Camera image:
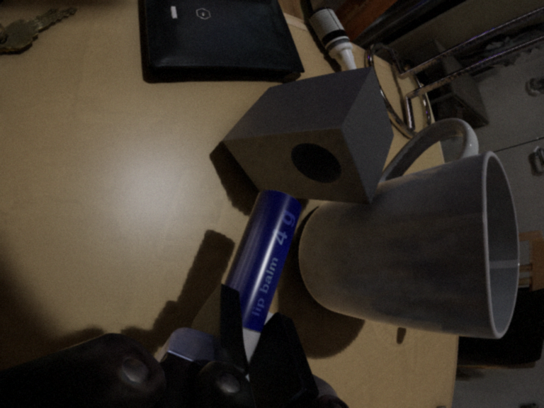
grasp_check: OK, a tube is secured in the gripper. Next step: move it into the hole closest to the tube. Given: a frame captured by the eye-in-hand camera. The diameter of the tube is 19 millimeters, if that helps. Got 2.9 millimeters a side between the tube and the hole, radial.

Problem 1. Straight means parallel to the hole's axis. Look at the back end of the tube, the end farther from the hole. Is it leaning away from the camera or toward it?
Away
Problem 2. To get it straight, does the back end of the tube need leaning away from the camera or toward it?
Toward the camera
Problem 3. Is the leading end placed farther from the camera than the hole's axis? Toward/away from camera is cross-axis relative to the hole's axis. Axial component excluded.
yes
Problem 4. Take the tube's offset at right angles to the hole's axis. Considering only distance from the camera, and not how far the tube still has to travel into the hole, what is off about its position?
It is too far from the camera
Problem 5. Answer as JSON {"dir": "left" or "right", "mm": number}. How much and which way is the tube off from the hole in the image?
{"dir": "left", "mm": 5.2}
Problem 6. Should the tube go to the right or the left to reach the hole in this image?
The right
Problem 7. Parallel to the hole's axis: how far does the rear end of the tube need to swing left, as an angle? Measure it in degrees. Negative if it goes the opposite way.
11
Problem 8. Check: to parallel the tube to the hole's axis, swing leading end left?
no
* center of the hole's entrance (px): (315, 164)
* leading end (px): (280, 201)
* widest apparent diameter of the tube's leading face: 45 px
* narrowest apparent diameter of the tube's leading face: 19 px
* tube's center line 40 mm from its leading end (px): (247, 293)
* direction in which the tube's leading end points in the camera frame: [0.31, -0.86, 0.41]
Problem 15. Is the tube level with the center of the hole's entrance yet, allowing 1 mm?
no
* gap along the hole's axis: 24.7 mm
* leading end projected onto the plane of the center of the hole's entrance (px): (304, 160)
